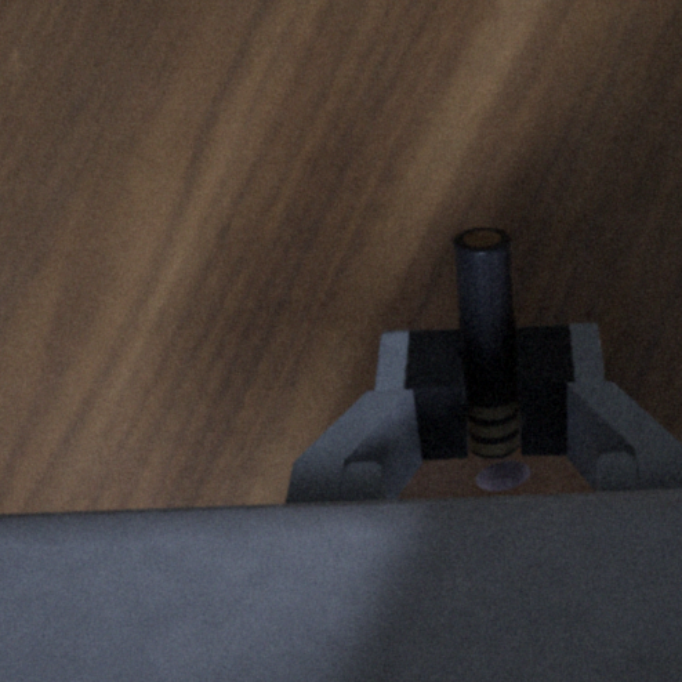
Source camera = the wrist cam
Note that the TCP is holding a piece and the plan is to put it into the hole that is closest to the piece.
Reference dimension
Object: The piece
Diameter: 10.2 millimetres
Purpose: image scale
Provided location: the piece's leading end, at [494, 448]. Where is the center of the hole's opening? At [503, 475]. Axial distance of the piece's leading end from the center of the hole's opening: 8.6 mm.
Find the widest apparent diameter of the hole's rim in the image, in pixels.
55
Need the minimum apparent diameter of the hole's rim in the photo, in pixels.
28
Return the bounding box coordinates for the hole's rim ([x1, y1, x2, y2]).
[476, 461, 530, 490]
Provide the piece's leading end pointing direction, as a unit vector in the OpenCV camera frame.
[0.04, 0.87, 0.50]
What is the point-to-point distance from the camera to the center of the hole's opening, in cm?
21.1 cm
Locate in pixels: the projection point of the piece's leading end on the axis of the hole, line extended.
[495, 438]
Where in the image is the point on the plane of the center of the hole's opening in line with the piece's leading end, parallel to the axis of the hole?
[502, 486]
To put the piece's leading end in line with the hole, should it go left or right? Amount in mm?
0.6 mm right
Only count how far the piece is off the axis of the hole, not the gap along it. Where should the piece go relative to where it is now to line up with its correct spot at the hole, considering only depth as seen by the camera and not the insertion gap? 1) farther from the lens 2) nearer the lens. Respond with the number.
1
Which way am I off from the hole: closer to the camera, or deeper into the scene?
Closer to the camera.
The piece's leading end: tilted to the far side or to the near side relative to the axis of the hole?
far side
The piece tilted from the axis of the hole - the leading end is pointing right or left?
left
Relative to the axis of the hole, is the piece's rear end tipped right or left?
right
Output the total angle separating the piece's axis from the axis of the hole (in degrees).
11
